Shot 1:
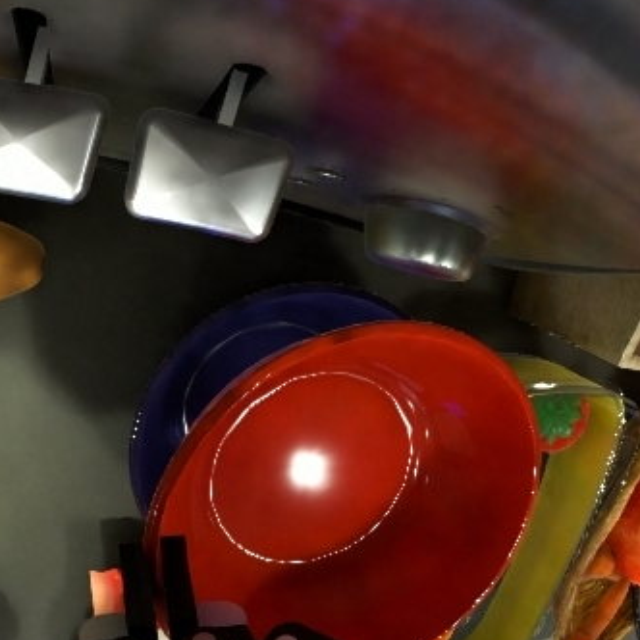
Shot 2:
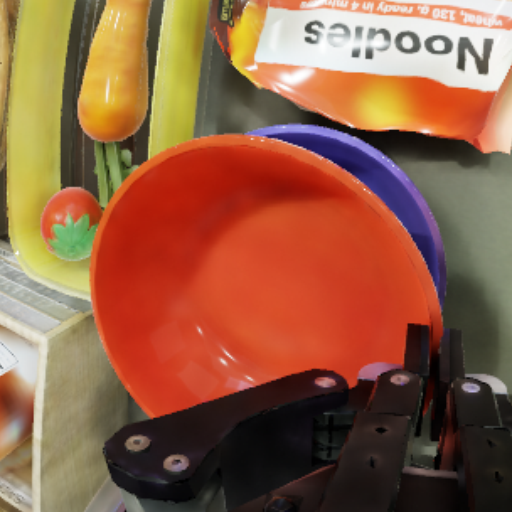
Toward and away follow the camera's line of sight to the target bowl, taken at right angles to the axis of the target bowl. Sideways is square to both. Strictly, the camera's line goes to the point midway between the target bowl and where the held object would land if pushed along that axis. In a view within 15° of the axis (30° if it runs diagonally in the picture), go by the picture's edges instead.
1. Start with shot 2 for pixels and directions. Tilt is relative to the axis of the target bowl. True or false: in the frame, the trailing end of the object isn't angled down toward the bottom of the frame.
False
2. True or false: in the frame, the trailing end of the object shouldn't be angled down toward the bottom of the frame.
True
